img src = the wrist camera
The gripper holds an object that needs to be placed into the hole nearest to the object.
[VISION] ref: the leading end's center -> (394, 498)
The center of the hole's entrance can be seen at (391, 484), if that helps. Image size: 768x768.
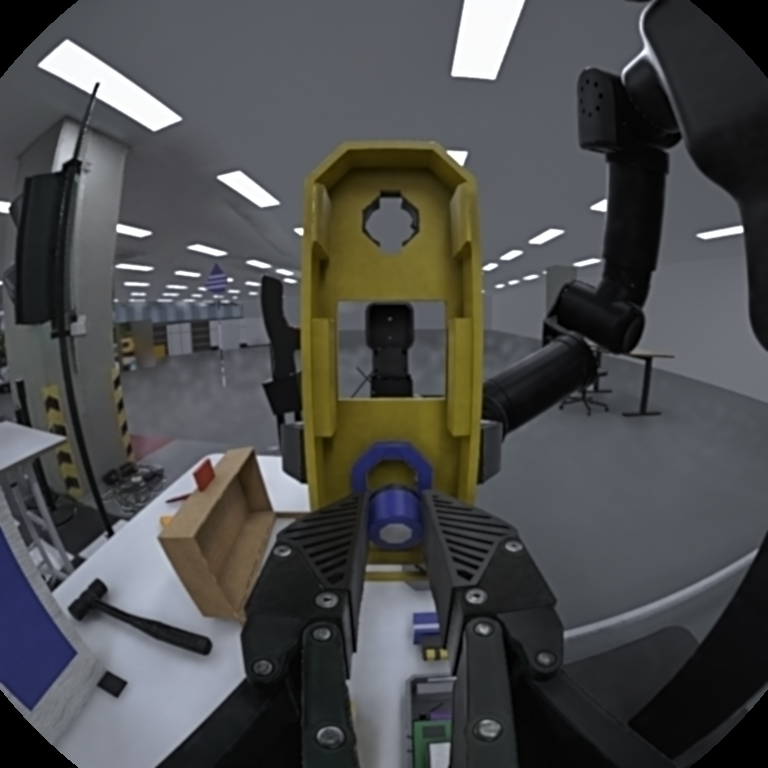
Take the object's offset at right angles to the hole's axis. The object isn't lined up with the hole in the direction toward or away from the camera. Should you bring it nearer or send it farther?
Nearer
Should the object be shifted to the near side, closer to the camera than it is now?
Yes
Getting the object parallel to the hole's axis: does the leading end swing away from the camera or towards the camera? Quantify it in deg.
away, 19°
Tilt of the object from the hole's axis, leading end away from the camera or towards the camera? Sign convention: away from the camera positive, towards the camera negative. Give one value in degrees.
-19
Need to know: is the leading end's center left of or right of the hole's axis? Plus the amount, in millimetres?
right, 1 mm
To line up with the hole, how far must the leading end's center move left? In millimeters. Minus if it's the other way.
+1
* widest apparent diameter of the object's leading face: 49 px
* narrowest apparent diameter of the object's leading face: 33 px
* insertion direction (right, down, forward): [0.00, -0.12, 0.99]
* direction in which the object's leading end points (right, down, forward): [-0.01, -0.44, 0.90]
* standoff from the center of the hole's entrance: 7 mm
